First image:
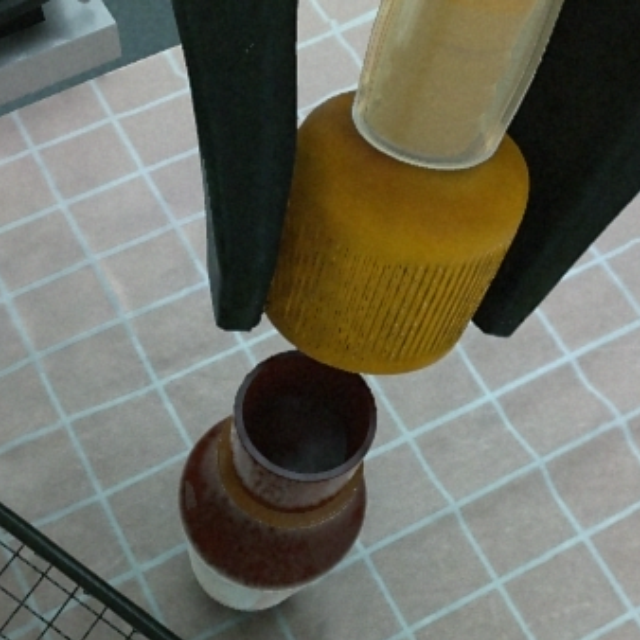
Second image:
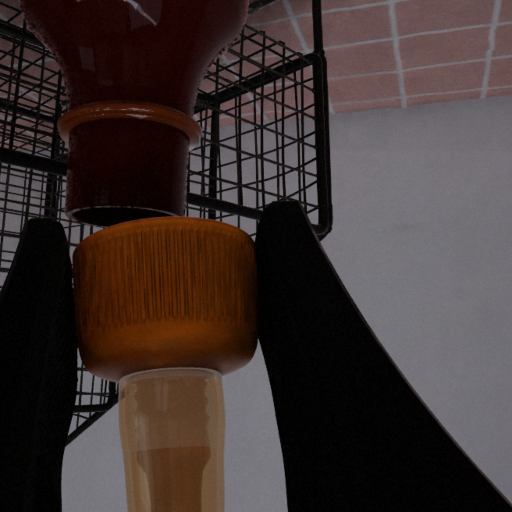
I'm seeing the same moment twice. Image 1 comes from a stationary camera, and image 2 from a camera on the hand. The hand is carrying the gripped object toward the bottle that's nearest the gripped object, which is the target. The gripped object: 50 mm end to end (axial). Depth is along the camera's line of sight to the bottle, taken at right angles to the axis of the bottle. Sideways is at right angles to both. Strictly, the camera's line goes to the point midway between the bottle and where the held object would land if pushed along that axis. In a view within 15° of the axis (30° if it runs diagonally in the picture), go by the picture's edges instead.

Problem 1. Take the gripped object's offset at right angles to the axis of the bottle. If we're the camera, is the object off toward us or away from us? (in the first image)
away from us
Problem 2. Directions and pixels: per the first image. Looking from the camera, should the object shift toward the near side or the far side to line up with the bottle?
Near side
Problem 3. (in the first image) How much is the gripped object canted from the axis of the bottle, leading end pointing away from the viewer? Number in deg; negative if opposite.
-14
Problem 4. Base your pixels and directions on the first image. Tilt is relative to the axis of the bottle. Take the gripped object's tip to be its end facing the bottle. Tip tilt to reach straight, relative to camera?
14° away from the camera.
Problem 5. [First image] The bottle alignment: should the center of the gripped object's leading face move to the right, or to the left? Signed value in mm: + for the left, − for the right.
1.1
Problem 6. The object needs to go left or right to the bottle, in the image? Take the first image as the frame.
Left
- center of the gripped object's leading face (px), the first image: [360, 298]
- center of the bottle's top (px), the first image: [306, 412]
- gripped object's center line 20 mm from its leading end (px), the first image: [418, 147]
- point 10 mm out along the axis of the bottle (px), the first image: [318, 380]
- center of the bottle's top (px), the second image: [125, 218]
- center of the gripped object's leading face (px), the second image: [164, 253]
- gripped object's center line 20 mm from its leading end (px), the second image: [170, 366]
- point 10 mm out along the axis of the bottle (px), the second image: [122, 267]
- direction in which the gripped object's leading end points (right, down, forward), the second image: [-0.06, -0.90, 0.44]
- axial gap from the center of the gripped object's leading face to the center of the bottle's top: 8.9 mm
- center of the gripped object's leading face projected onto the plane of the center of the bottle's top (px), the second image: [166, 204]
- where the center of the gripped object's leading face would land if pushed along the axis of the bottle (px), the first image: [344, 334]
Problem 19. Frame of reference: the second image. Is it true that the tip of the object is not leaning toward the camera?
Yes
